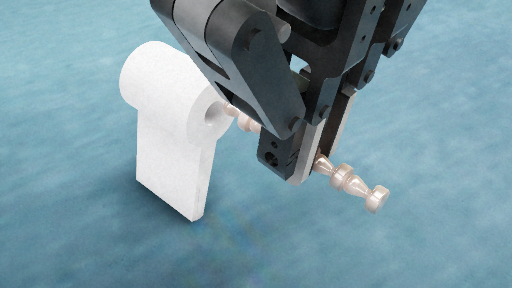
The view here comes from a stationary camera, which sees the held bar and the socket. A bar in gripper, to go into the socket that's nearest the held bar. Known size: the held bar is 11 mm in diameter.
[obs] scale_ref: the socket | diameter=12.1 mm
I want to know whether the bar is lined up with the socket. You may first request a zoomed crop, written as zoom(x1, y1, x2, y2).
zoom(180, 60, 280, 160)
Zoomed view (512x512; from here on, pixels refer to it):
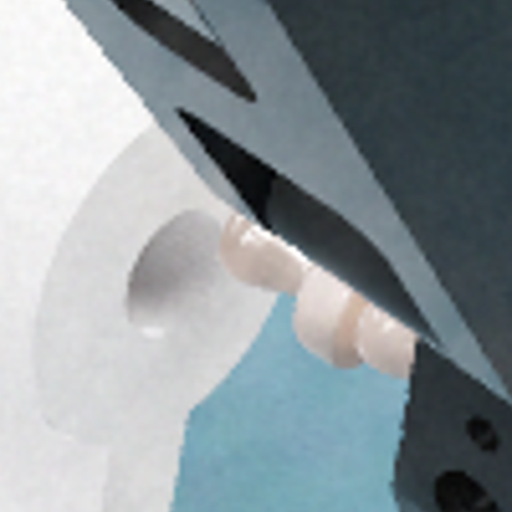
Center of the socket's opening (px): [175, 273]
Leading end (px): [237, 228]
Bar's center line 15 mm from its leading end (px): [366, 310]
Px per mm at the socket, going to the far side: 6.5
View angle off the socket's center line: 56.0°
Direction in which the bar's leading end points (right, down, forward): [-0.76, -0.50, 0.43]
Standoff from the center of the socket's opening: 1.2 mm
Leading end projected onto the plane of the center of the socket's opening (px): [227, 222]
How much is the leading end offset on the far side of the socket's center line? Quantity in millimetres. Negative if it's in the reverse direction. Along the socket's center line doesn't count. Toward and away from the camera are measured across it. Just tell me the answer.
3.1
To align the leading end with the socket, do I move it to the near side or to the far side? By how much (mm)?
3.1 mm to the near side
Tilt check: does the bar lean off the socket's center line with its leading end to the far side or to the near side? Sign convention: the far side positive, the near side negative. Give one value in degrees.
-2.5
